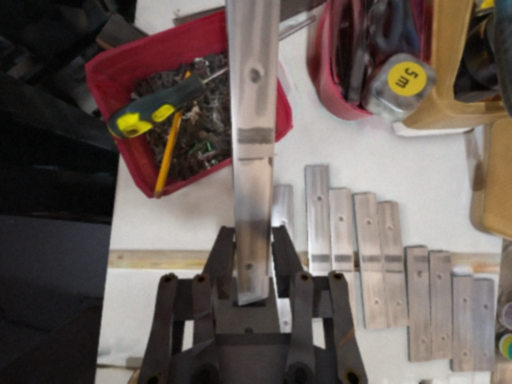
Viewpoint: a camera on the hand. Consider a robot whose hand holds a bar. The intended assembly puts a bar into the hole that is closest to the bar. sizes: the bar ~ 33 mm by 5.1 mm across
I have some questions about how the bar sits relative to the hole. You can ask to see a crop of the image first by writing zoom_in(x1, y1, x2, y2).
zoom_in(130, 190, 290, 350)
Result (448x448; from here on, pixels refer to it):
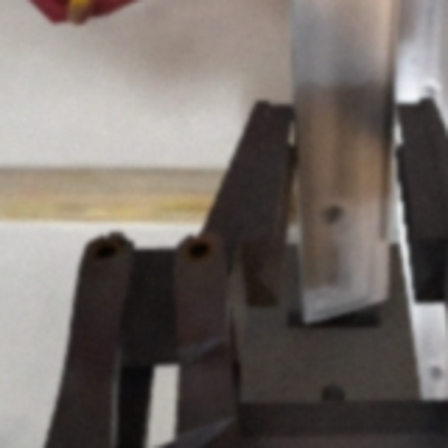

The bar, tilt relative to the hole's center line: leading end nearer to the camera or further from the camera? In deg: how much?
nearer, 1°

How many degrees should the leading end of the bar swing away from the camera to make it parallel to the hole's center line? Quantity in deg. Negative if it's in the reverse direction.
1

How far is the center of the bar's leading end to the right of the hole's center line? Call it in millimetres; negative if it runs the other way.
4.5

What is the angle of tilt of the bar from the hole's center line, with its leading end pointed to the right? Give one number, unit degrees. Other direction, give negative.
2

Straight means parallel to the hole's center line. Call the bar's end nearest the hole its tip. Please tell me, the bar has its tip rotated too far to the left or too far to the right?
Too far to the right.

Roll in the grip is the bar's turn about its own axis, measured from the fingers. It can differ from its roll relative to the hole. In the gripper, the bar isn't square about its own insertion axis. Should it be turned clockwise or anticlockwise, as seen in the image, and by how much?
clockwise, 18°

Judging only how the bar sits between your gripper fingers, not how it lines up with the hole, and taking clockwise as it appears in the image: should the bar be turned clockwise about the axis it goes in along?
Yes

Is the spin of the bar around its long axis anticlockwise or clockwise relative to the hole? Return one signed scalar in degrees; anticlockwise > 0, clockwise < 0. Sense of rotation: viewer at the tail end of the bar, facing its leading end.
17

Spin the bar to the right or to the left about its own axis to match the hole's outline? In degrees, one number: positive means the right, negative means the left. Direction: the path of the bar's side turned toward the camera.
-17

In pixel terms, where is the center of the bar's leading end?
(345,306)

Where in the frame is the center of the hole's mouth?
(333,318)

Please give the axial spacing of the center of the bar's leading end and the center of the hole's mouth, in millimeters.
9.6 mm

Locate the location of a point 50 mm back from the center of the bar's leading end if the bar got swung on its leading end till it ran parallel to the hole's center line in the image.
(349,204)

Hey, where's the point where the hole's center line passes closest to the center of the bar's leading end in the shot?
(333,301)

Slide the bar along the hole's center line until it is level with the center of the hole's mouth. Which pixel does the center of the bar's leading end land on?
(344,323)
